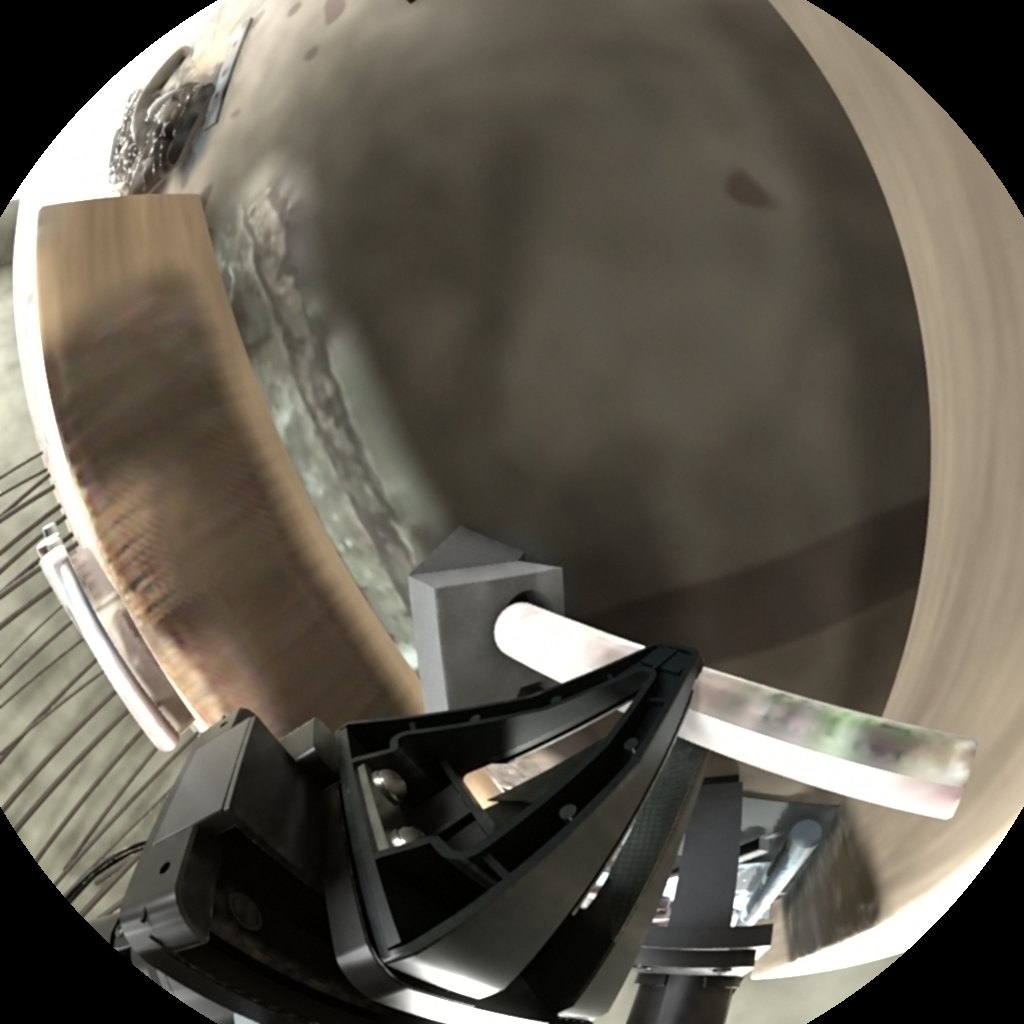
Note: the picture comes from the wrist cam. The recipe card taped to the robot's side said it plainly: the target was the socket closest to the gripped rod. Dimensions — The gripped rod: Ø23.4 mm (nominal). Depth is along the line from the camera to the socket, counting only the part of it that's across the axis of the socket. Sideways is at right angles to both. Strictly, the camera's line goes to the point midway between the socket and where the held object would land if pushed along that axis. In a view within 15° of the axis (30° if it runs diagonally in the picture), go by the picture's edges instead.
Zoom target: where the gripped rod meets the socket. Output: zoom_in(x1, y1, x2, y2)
zoom_in(430, 510, 640, 720)
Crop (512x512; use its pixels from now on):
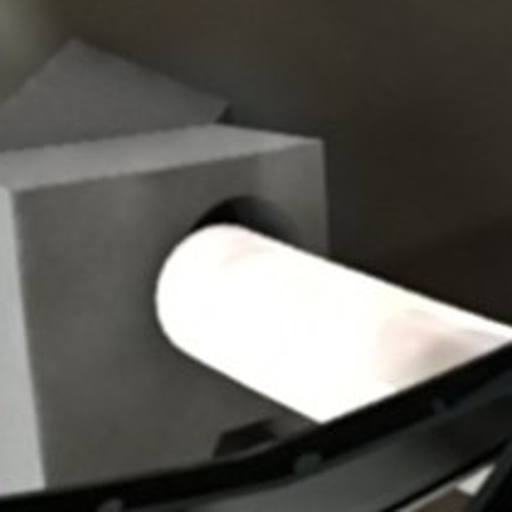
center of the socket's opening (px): (242, 267)
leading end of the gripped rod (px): (218, 292)
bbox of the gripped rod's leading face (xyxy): [155, 225, 278, 357]
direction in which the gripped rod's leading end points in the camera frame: [-0.41, 0.06, 0.91]
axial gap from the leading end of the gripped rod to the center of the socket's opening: 3.0 mm
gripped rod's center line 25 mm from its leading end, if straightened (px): (301, 327)
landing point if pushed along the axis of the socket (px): (210, 288)
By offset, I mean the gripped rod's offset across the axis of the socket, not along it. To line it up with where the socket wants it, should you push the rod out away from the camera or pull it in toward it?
Push out
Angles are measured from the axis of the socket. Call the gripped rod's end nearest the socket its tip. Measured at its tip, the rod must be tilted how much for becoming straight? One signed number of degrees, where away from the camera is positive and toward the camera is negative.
-5.1°
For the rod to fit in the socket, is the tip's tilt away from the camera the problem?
Yes
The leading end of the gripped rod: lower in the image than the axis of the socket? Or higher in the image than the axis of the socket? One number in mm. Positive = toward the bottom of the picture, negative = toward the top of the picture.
5.7
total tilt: 5.2°
